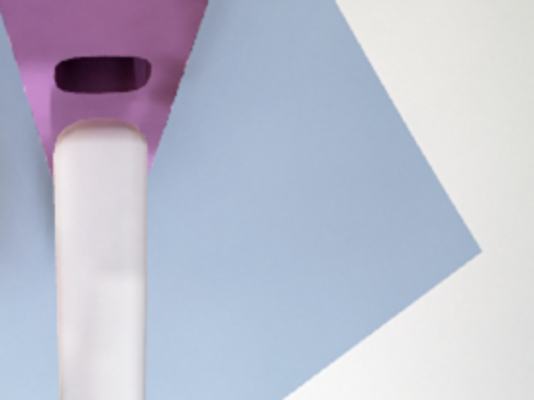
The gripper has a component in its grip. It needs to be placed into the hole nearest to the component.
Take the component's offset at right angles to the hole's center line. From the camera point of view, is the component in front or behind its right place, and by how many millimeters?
In front, 3.8 mm

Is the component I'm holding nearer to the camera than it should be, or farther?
It's nearer than it should be.

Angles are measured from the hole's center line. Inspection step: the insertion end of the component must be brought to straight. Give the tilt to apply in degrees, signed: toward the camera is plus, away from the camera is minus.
-3.2°
